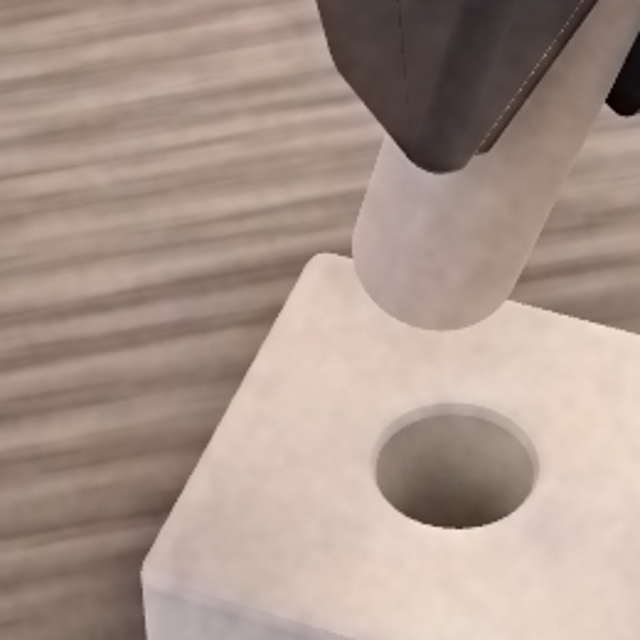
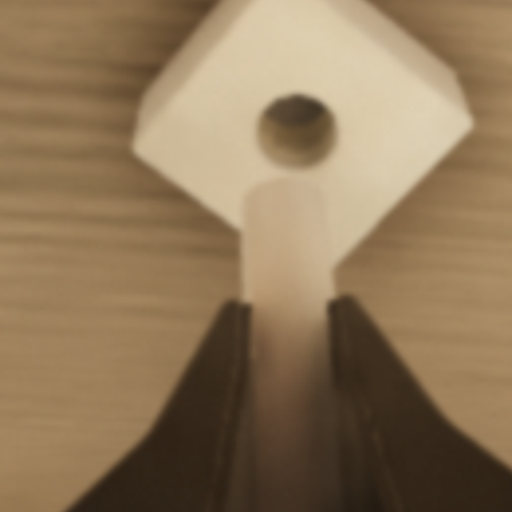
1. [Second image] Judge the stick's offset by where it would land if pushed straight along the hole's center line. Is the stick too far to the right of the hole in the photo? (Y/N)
N
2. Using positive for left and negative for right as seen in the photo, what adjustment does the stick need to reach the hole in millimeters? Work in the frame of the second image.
-1.8 mm
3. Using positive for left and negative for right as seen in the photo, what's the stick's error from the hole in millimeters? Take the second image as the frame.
+1.8 mm
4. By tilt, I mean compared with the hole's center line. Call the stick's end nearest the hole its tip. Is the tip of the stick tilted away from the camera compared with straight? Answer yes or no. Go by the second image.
no
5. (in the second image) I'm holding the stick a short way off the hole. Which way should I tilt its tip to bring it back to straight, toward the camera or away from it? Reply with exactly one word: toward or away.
away
